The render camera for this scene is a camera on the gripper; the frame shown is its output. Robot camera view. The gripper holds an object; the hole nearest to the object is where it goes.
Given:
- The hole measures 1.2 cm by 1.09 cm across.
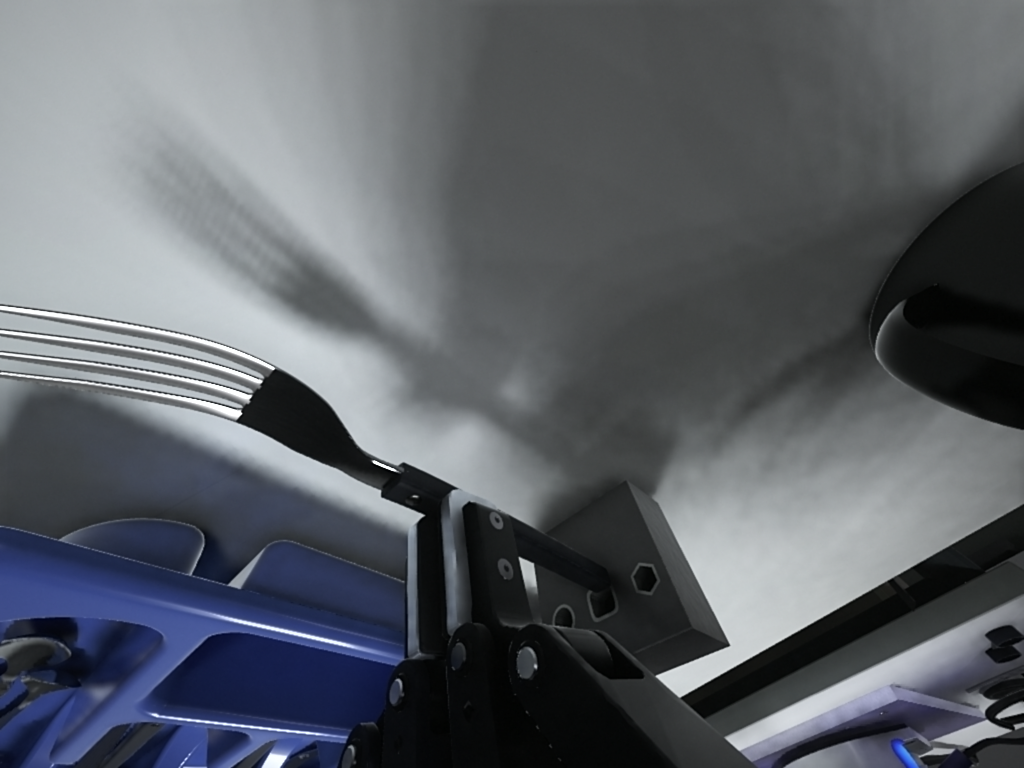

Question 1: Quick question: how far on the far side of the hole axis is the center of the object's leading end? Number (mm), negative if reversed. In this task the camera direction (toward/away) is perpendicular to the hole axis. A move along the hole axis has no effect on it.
2.2
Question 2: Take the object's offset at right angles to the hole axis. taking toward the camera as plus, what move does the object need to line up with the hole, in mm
+2.2 mm
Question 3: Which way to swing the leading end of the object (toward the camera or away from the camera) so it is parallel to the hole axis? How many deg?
1° toward
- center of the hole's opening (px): [602, 600]
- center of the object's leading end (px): [601, 580]
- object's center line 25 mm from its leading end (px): [566, 564]
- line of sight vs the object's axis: 37°
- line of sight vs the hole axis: 37°
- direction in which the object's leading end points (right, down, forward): [0.71, 0.54, 0.46]
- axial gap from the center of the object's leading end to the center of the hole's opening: 1.1 mm
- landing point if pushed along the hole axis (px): [602, 581]
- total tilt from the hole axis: 1°
